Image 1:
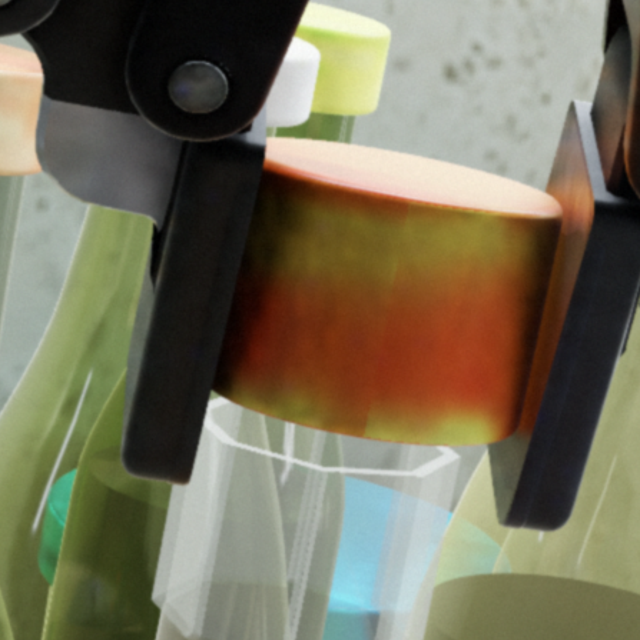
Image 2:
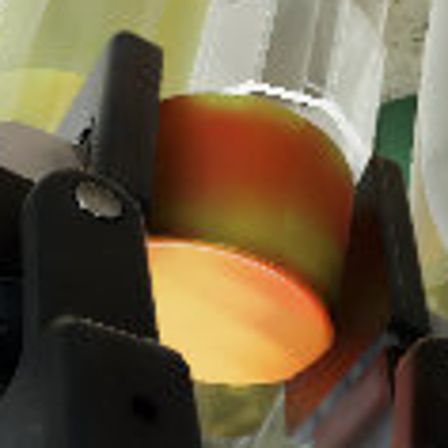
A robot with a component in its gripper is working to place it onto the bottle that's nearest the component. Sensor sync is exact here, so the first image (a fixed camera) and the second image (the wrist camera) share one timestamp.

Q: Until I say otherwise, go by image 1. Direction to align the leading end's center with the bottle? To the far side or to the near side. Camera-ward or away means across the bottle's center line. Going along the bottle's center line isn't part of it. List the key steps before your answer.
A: Image 1: leading end at (358, 404), bottle at (325, 433)
Image 2: leading end at (235, 169), bottle at (269, 152)
Let g be the gap along the axis, d the offset away from image 1's camera, and s the offset to the right in image 1
s ≈ 2.5 mm
In image 1 it looks 3.3 mm out along the axis: 0.97 g + 0.26 d = 3.3
In image 2 it looks -3.8 mm across the axis (right is positive): -0.51 d - 0.86 s = -3.8
Solving: g = 2.5 mm, d = 3.2 mm
So: near side

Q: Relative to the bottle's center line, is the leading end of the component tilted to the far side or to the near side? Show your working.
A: Leading end at (358, 404)
20 mm back along its center line: (397, 200)
If it were straight, that would be at (398, 201)
The difference has a component of 1.5 px to the far side
At about 1.91 px/mm, that's 1.5 / 1.91 = 0.8 mm
Its rear end leans asin(0.8 / 20) = 2° that way, so its leading end points to the near side
So: near side

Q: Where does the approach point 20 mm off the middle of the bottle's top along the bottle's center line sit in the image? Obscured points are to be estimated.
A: (365, 229)

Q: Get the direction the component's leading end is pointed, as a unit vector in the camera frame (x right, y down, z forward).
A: [-0.21, 0.97, 0.15]

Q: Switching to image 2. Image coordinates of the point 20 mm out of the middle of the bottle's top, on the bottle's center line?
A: (244, 279)

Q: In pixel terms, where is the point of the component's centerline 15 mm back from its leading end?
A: (212, 265)

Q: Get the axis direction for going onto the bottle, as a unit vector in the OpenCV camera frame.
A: [0.20, -0.77, 0.61]

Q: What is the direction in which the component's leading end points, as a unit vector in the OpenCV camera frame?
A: [0.22, -0.78, 0.58]

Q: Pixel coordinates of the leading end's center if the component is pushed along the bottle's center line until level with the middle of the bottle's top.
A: (238, 154)

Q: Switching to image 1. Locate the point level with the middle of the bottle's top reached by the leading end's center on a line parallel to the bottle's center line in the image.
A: (353, 429)

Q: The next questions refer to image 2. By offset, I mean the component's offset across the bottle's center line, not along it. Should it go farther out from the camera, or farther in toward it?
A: Farther in toward the camera, 1.6 mm.

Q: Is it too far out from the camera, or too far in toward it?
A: Too far out from the camera, 1.6 mm.
